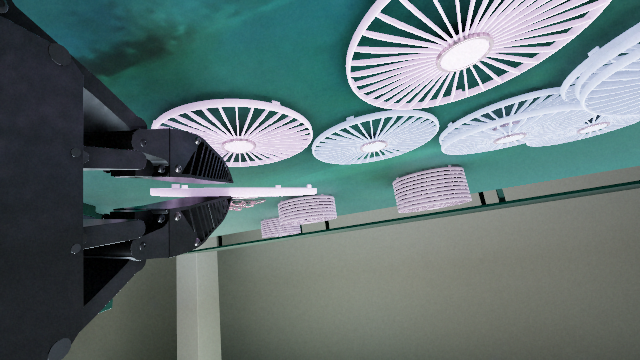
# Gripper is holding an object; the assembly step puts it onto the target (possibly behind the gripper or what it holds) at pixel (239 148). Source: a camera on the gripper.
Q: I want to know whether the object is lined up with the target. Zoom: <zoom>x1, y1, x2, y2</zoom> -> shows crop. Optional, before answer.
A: <zoom>100, 100, 300, 300</zoom>
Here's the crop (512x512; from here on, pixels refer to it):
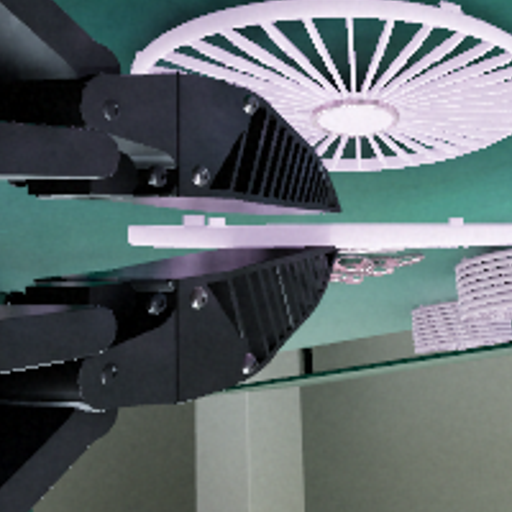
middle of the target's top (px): (355, 123)
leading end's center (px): (359, 217)
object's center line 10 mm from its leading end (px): (359, 244)
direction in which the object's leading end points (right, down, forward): [0.00, -1.00, 0.03]
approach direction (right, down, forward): [-0.13, -0.96, 0.23]
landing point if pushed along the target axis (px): (354, 126)
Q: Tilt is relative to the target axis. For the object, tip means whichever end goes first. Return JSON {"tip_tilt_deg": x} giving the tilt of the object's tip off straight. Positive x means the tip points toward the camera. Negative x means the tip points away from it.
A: {"tip_tilt_deg": 13.6}
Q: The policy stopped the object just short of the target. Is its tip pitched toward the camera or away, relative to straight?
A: Its tip is pitched toward the camera.
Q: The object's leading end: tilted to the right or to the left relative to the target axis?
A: right
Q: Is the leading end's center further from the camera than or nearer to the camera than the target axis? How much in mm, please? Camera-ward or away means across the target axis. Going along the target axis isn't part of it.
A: Can't tell exactly from this view: probably between 3 mm nearer and 8 mm further. I'd look again from closer, or from another side.
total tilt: 14.2 deg
